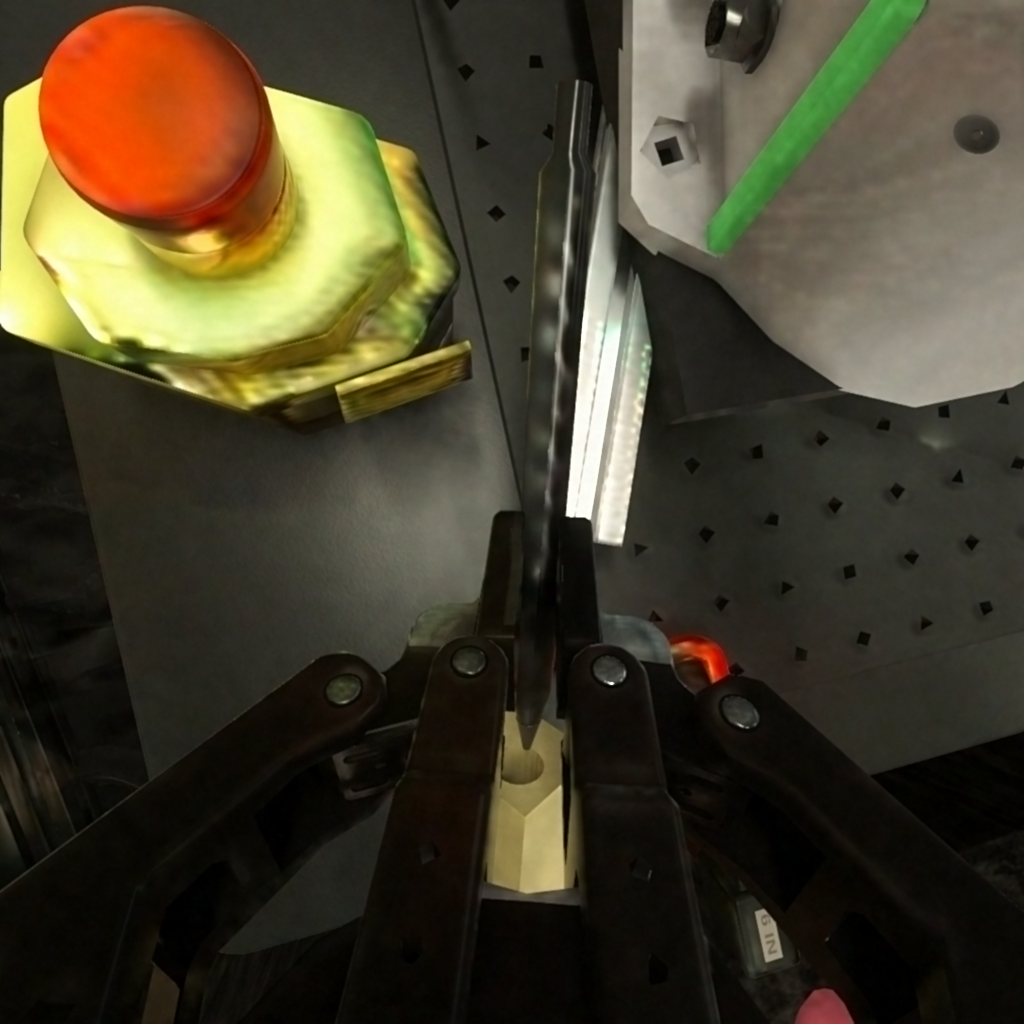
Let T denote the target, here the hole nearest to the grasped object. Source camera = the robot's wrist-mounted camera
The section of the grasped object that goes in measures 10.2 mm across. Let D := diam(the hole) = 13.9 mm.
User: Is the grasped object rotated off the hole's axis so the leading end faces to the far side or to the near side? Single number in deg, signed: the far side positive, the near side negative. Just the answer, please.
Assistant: 0

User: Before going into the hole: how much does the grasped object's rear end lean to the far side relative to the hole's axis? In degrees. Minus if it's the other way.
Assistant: 0

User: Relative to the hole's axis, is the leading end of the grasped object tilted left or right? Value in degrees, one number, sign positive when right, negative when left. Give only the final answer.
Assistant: 0

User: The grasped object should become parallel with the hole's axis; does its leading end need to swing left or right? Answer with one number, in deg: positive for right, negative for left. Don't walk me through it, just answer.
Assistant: 0

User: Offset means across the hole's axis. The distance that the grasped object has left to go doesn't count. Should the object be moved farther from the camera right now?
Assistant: Yes

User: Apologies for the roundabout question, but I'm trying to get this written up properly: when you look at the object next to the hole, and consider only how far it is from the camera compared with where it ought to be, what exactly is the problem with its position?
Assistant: It's too close to the camera

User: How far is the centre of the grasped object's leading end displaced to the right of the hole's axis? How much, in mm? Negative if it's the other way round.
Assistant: 2
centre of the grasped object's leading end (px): (526, 747)
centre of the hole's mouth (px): (518, 764)
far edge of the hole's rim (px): (519, 745)
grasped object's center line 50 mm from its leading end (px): (538, 578)
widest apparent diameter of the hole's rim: 51 px
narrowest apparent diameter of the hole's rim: 39 px
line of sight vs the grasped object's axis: 46 degrees
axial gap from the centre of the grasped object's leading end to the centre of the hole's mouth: 9 mm
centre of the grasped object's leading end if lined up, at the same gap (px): (520, 737)
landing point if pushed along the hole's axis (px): (524, 773)
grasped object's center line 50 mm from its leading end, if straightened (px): (539, 577)
